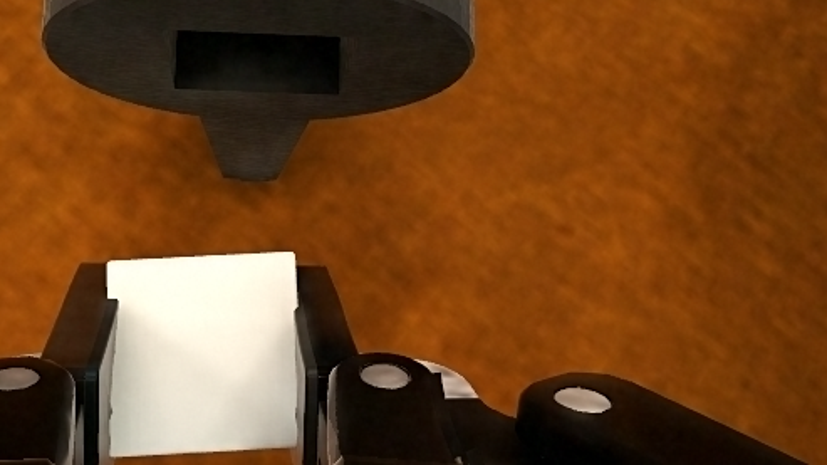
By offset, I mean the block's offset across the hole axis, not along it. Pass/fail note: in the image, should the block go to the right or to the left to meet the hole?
To the right
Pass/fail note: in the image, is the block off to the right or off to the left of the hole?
Off to the left
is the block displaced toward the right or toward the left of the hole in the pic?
toward the left
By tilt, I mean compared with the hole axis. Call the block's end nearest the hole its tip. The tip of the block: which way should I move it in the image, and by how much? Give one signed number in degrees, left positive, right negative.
-4°
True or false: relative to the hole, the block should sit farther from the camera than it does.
False
